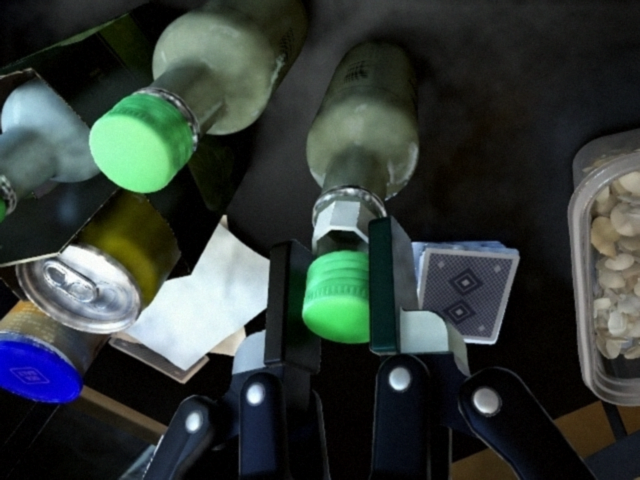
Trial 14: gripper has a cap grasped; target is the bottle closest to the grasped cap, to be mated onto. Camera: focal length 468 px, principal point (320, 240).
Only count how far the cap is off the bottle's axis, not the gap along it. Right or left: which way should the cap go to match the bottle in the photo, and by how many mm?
Left, 3.7 mm
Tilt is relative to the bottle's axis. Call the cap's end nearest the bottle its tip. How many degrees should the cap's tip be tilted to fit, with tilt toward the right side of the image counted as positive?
3°
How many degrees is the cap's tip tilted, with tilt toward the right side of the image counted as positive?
-3°
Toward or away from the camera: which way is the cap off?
Away from the camera
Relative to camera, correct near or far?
Near
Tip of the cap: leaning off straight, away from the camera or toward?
Toward
